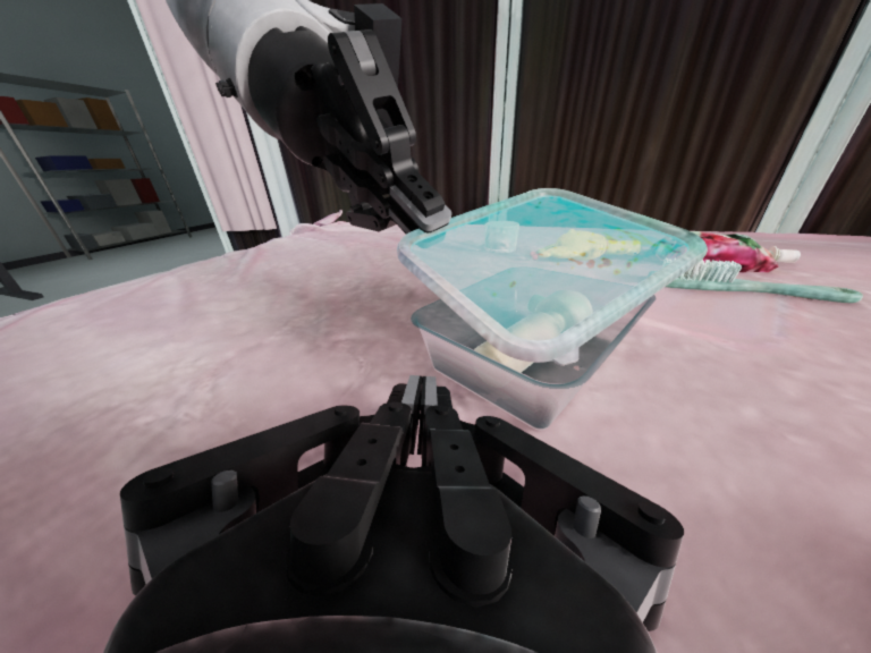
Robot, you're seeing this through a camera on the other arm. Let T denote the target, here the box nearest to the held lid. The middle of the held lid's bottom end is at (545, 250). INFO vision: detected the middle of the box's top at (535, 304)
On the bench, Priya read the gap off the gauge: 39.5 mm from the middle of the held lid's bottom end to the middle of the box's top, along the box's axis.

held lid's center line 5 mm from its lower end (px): (547, 242)
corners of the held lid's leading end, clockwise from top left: (380, 251), (546, 189), (714, 250), (543, 388)
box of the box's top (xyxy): [410, 266, 653, 389]
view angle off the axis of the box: 66°
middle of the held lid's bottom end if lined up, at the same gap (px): (543, 245)
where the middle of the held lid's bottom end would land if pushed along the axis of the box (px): (536, 311)
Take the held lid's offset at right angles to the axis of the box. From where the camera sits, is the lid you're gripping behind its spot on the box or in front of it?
In front
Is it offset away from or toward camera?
Toward
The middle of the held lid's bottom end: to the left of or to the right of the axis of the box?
right
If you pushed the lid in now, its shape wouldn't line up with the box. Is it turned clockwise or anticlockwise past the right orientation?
It's turned clockwise past it.
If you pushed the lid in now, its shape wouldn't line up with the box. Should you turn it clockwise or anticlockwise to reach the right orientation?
Turn it anticlockwise.
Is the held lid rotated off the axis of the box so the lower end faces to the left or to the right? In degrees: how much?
7° left
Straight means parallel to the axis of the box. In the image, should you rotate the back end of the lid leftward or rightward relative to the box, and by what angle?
Leftward, 7°
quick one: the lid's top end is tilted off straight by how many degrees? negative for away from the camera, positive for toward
+15°
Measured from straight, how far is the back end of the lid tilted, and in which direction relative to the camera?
15°, toward the camera
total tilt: 16°
